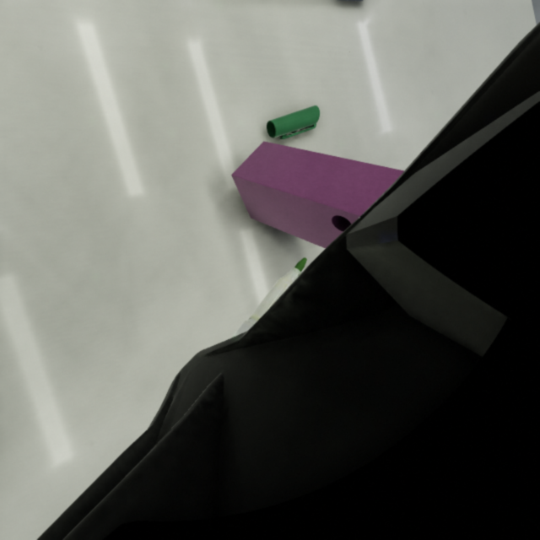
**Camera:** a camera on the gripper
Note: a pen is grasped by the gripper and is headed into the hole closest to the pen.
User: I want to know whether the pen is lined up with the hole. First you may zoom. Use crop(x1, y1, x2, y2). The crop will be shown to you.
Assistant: crop(230, 160, 390, 320)
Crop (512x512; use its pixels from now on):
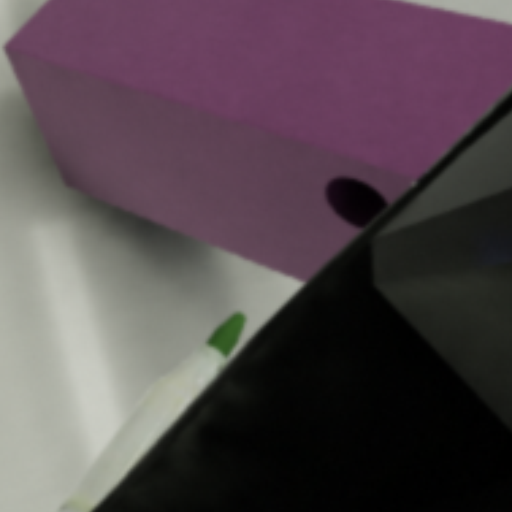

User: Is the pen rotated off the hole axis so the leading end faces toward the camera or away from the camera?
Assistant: Away

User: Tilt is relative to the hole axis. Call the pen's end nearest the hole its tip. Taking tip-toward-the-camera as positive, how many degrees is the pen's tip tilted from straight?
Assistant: -4.3 degrees

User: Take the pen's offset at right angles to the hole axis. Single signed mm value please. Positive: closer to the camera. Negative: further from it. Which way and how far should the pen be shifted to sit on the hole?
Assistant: -5

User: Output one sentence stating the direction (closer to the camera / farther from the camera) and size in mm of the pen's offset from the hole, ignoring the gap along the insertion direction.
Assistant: The pen is 5 mm closer to the camera.

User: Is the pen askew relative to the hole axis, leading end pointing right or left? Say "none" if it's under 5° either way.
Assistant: none
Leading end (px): (242, 314)
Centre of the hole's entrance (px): (357, 204)
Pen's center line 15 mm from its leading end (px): (179, 401)
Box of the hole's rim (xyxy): [325, 177, 391, 230]
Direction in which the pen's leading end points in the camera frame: [0.56, -0.73, 0.38]
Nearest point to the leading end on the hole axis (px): (257, 345)
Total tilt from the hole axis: 4.3°
